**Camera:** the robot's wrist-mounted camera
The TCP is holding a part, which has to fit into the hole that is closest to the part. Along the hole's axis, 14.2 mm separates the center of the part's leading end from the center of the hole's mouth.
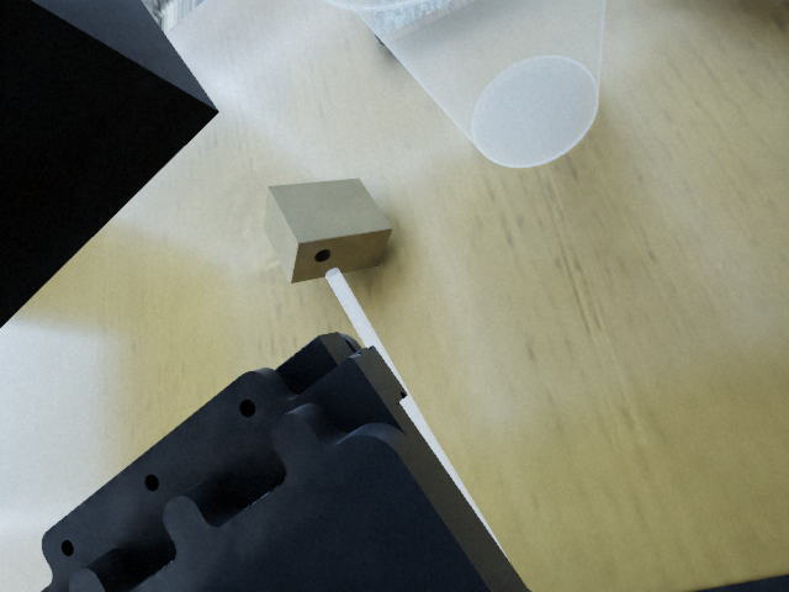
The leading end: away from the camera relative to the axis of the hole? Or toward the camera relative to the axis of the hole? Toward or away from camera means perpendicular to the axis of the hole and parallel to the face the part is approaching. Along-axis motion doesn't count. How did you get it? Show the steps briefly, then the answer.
Leading end at [332, 272], hole at [322, 255]
Gap along the axis ≈ 14.2 mm
Pushed straight in, it lands at [319, 249]
Its miss has a component of 7.0 px toward the camera
Scale that way ≈ 1.35 px/mm
Offset = 7.0 / 1.35 = 5.2 mm
Answer: toward

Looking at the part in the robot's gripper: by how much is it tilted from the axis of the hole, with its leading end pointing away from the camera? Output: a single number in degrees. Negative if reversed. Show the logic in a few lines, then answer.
Leading end at [332, 272]
50 mm back along its center line: [388, 370]
If it were straight, that would be at [385, 368]
The difference has a component of 3.6 px away from the camera
At about 0.94 px/mm, that's 3.6 / 0.94 = 3.8 mm
Its back end leans asin(3.8 / 50) = 4° that way, so its leading end points toward the camera
Answer: -4

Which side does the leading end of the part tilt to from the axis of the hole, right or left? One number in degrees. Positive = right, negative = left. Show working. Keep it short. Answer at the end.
Leading end at [332, 272]
50 mm back along its center line: [388, 370]
If it were straight, that would be at [385, 368]
The difference has a component of 1.8 px right
At about 2.61 px/mm, that's 1.8 / 2.61 = 0.7 mm
Its back end leans asin(0.7 / 50) = 1° that way, so its leading end points left
Answer: -1

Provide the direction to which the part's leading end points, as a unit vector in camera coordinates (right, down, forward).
[-0.49, -0.77, 0.40]
